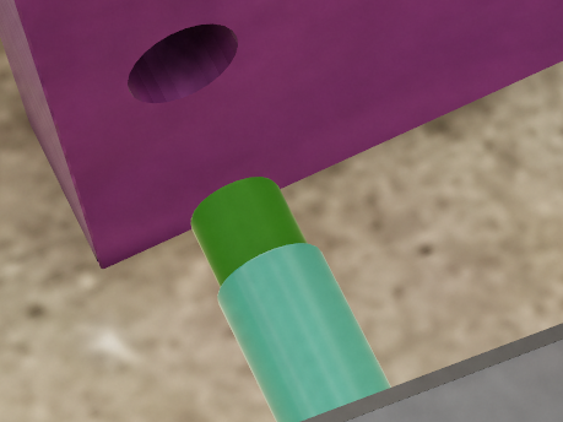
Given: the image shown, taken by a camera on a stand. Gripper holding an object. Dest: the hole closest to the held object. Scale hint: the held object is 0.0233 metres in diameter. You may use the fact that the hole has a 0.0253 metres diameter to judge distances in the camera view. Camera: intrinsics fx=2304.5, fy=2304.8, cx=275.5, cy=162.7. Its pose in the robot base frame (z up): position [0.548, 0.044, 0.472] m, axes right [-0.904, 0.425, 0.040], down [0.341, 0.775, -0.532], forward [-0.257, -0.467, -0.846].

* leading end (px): x=233, y=204
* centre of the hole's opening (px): x=183, y=64
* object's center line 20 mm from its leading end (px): x=273, y=283
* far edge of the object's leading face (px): x=243, y=222
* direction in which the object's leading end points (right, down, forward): [-0.41, -0.80, 0.44]
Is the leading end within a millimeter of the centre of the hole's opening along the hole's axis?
no
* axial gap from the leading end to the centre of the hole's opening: 31.2 mm
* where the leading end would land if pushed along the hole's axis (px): x=172, y=89
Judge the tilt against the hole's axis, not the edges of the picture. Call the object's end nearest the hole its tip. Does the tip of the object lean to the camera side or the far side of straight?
It leans to the camera side, by 2°.
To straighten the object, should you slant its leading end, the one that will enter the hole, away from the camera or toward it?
away
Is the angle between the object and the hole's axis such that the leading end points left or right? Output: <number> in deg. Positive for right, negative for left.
1
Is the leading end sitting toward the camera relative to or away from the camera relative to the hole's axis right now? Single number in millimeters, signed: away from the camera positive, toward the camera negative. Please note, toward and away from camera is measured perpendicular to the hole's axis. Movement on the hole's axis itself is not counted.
6.9
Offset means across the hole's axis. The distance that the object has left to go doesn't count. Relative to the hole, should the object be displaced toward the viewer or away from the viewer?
Toward the viewer
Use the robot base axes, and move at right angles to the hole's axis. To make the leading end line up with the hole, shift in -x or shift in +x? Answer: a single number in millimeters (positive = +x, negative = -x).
-2.5
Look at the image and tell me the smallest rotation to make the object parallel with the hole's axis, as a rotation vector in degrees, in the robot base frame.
[2, 0, 1]
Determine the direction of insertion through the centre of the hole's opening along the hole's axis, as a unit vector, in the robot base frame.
[0.00, -1.00, 0.00]
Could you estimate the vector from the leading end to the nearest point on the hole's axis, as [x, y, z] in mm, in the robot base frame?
[-2.5, 0.0, 7.9]
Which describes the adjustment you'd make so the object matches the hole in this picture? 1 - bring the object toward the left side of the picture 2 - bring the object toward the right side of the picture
2
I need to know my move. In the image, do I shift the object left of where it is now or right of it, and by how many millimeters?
Right of it, 4.5 mm
